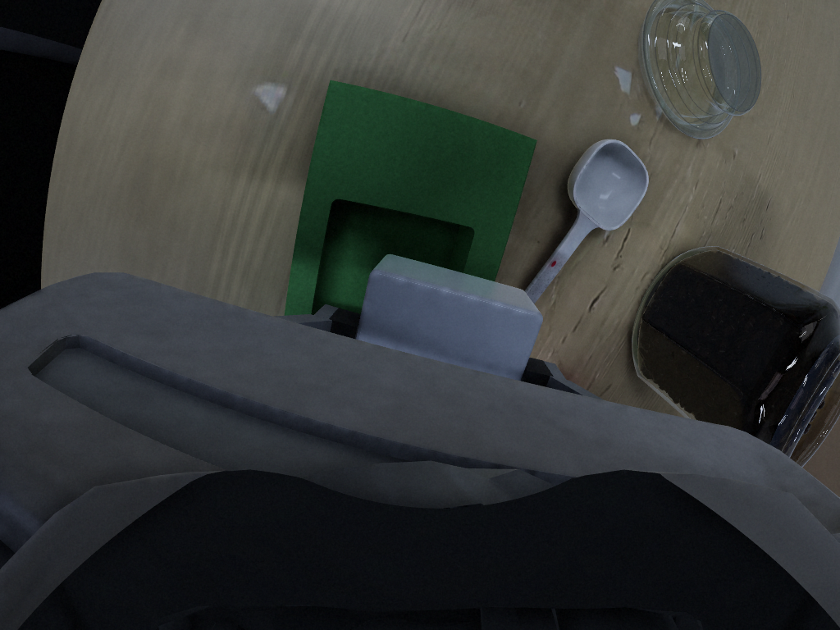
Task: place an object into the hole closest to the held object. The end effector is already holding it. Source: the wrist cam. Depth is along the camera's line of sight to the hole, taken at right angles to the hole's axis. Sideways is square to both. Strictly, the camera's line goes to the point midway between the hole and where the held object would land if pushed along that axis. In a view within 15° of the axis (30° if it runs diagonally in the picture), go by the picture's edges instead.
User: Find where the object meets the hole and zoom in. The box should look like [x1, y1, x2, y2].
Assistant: [260, 80, 660, 480]
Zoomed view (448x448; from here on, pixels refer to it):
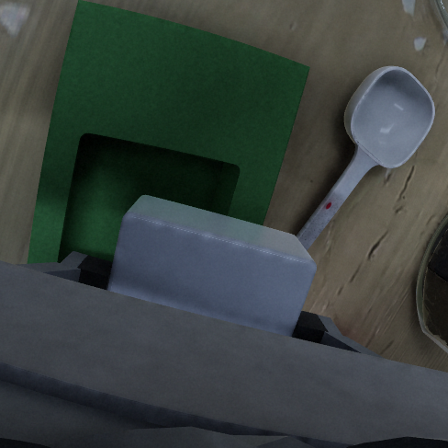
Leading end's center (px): [199, 289]
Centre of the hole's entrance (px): [145, 227]
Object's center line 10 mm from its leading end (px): [198, 300]
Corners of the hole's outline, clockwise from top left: [81, 131], [241, 166], [199, 307], [53, 288]
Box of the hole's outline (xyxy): [53, 131, 241, 307]
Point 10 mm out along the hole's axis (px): [150, 237]
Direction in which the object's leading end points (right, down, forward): [0.06, -0.32, 0.95]
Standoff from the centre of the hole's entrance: 13 mm
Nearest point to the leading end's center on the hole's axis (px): [152, 241]
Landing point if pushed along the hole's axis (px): [189, 273]
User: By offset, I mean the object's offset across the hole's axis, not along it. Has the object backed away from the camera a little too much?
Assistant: Yes
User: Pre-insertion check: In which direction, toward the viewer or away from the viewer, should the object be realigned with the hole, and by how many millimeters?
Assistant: Toward the viewer, 25 mm
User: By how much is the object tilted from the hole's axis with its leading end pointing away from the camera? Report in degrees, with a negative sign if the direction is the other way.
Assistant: +13
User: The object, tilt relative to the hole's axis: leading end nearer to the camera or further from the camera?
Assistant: Further
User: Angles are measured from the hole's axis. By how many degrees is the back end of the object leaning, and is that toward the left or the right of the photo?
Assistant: 12°, toward the left.
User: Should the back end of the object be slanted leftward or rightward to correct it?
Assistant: It should be slanted rightward.
